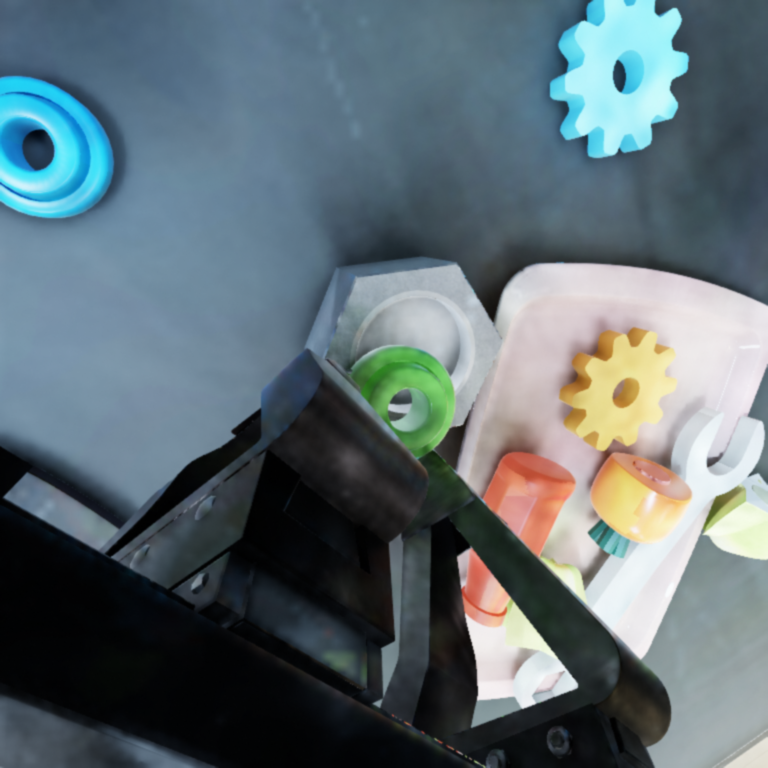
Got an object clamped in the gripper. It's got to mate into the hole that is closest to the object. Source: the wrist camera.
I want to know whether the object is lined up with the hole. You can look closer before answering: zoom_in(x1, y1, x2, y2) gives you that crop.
zoom_in(220, 230, 530, 540)
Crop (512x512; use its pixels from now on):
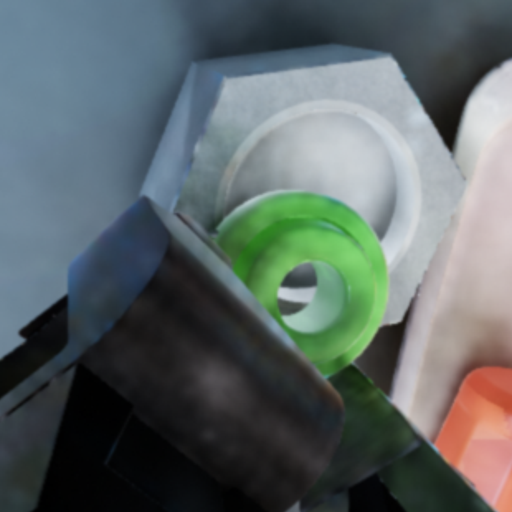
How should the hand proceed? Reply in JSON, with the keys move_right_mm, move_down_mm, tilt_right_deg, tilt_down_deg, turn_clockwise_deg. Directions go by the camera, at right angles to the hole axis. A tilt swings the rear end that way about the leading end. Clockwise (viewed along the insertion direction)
{"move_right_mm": 9.7, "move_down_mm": -11.0, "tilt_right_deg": -3, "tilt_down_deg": 10, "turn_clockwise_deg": 0}
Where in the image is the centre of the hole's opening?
(321, 210)
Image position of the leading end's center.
(286, 284)
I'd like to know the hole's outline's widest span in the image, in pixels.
202
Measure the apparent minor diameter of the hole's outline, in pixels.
181
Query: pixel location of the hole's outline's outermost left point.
(222, 218)
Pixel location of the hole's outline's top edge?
(324, 108)
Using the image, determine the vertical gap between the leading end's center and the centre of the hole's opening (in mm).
9
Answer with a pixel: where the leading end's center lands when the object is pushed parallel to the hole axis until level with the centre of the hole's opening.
(273, 269)
